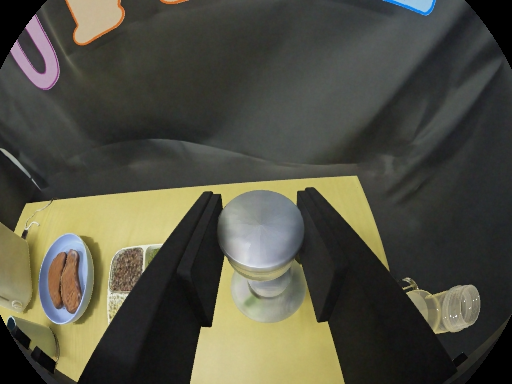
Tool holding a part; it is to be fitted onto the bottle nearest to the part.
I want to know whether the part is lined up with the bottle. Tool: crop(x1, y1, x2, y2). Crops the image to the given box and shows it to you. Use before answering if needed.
crop(210, 160, 350, 300)
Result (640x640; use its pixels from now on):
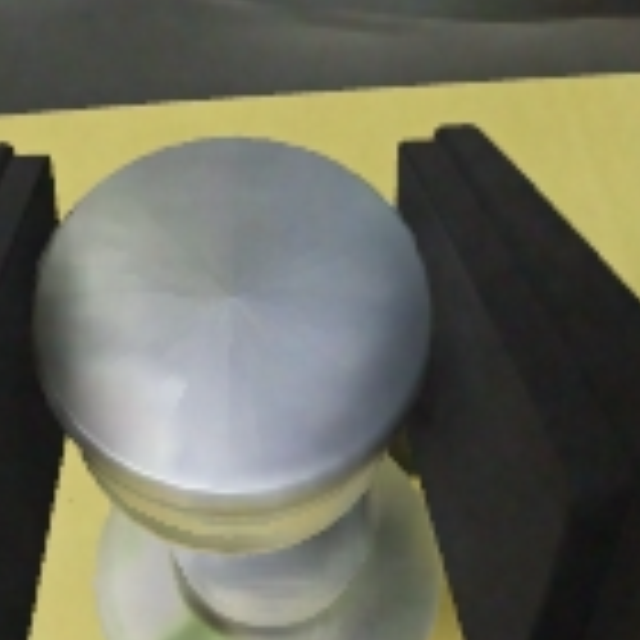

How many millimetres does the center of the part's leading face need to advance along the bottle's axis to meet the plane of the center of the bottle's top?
Hard to tell when looking along the axis: probably 24 to 36 mm. A look from the side would help.

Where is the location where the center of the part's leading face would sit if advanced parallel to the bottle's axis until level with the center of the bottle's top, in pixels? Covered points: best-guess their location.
[241, 489]

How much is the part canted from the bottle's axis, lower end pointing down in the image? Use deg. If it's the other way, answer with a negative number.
-1

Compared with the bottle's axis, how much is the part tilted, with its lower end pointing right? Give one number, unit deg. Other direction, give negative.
-1

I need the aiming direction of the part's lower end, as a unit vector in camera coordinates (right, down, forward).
[0.03, 0.58, 0.82]

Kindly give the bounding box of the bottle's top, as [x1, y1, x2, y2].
[161, 402, 379, 608]

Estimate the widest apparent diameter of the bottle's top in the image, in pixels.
220 px

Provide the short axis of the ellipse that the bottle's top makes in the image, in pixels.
205 px

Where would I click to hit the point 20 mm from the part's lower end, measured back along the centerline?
[232, 310]

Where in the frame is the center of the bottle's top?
[271, 502]

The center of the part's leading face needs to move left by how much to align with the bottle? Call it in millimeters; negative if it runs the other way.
-4

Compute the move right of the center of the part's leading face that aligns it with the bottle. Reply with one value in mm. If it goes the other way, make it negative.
4
